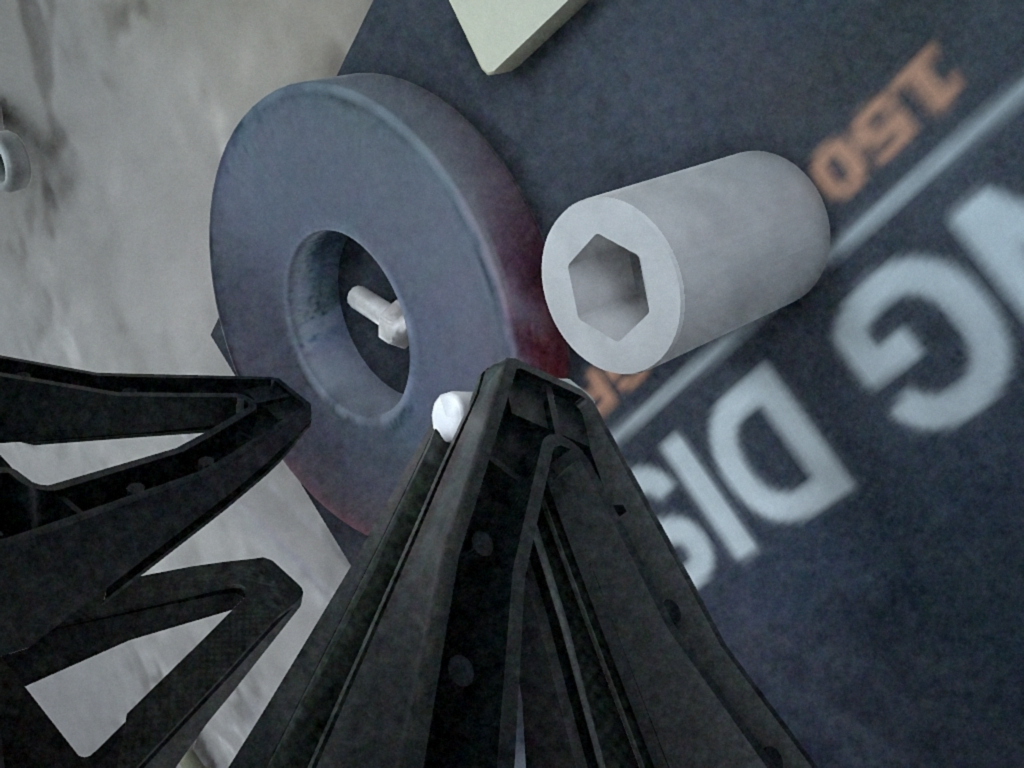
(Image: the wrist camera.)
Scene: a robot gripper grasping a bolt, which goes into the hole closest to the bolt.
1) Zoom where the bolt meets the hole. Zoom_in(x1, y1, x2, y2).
zoom_in(260, 130, 780, 650)
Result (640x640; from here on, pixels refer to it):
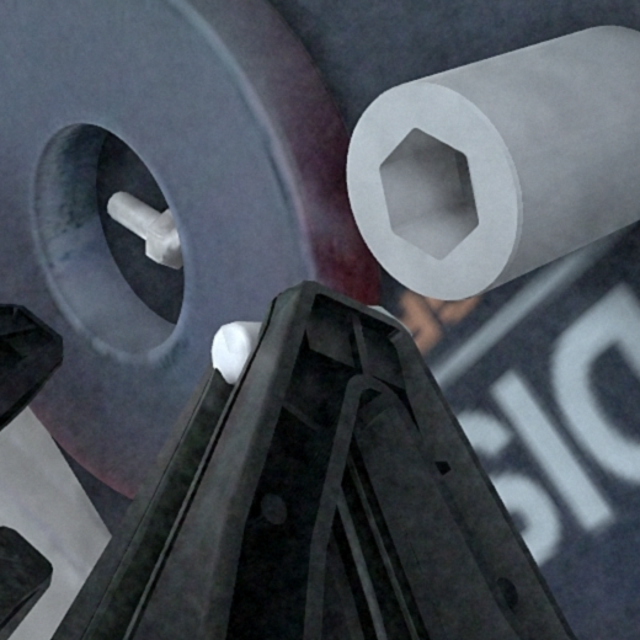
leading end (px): (386, 353)
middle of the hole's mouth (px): (427, 194)
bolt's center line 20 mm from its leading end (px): (240, 354)
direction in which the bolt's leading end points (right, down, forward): [0.73, 0.01, 0.68]
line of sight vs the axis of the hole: 42.9 degrees
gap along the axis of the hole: 10.7 mm
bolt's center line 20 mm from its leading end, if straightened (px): (249, 419)
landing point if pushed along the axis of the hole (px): (450, 322)
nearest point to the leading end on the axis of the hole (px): (361, 220)
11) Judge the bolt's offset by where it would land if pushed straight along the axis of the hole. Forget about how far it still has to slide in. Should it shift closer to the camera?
Yes
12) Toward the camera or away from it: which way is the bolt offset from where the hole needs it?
Away
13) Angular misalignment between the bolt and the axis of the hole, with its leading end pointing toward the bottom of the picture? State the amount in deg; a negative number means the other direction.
17.6
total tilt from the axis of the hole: 18.2 degrees
